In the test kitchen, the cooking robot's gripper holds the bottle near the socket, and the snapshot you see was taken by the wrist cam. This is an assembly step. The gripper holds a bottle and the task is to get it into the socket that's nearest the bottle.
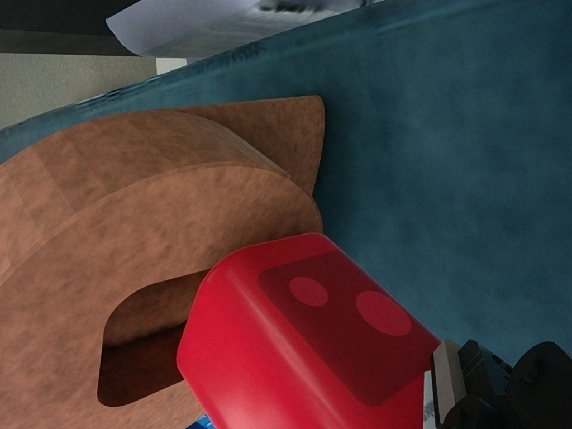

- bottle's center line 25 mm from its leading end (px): (292, 343)
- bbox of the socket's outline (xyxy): [94, 255, 262, 419]
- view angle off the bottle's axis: 63 degrees
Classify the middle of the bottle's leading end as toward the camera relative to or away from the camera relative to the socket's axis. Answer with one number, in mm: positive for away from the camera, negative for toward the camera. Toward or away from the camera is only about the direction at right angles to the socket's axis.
-5
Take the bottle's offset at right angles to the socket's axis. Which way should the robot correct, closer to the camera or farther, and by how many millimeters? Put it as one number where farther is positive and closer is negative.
+5 mm
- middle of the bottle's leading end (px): (251, 295)
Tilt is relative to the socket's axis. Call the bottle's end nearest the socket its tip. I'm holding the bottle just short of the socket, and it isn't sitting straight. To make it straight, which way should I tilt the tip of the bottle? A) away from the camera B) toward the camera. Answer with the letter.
A
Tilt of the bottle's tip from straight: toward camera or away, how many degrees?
Toward, 4°
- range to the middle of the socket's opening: 18.0 cm
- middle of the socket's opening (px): (181, 334)
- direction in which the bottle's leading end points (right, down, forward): [-0.62, -0.58, 0.53]
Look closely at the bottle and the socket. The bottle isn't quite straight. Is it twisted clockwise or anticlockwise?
clockwise
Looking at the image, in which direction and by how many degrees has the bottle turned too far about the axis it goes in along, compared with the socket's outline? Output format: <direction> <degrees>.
clockwise 2
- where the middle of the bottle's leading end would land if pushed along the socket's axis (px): (236, 279)
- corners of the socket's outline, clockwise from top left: (107, 295), (262, 255), (229, 360), (94, 419)
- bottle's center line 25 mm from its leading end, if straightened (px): (292, 341)
